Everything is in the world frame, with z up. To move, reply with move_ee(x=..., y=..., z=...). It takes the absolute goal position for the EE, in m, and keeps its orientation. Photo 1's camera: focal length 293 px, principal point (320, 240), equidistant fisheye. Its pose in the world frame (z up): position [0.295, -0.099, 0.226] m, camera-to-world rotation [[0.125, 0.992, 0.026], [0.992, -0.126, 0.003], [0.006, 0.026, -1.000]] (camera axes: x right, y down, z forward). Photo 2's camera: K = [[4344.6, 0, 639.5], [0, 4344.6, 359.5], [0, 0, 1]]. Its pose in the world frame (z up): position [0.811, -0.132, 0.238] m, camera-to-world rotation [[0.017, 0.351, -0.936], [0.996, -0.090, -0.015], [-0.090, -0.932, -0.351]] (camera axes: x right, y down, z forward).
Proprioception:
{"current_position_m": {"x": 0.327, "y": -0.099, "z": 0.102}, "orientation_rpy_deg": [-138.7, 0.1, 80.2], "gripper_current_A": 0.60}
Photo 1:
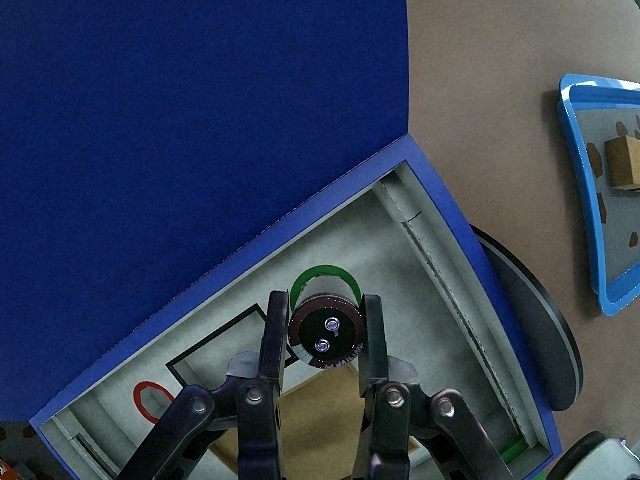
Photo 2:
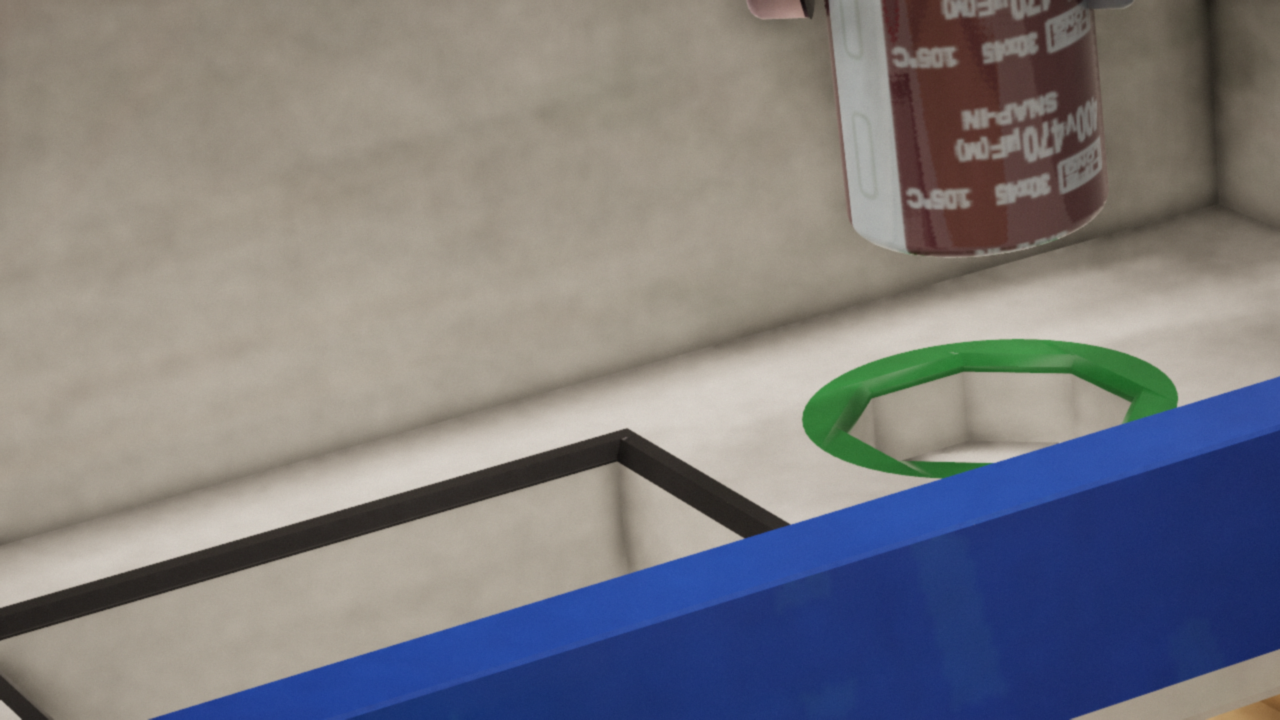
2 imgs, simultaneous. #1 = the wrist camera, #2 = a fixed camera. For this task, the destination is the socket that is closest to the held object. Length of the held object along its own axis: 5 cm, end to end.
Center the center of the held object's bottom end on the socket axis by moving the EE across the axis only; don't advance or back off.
move_ee(x=0.331, y=-0.100, z=0.102)
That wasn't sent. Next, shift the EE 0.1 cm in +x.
move_ee(x=0.328, y=-0.099, z=0.102)
